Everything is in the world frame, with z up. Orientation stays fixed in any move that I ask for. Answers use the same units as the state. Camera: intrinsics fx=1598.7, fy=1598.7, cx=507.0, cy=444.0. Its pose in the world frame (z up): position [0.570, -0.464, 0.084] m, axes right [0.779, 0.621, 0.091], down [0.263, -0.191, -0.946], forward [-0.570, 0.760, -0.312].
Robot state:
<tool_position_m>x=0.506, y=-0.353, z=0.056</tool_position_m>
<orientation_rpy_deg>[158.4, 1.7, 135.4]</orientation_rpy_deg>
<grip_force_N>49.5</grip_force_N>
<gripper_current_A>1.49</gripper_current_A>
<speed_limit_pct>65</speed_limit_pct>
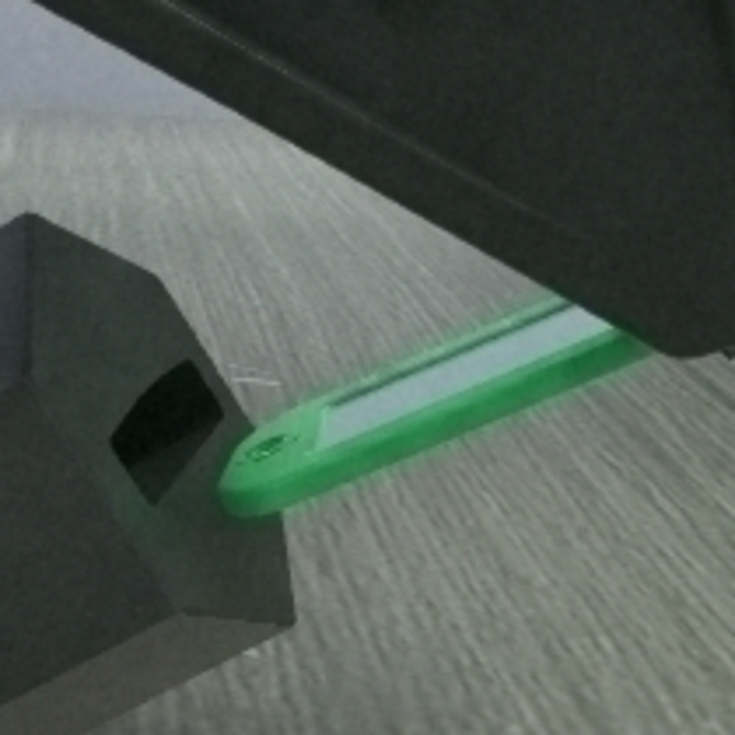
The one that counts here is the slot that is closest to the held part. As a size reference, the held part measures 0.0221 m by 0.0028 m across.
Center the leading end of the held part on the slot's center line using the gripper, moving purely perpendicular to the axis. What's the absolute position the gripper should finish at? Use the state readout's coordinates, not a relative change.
x=0.501, y=-0.352, z=0.061
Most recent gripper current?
1.49 A
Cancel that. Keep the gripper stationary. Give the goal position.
x=0.506, y=-0.353, z=0.056
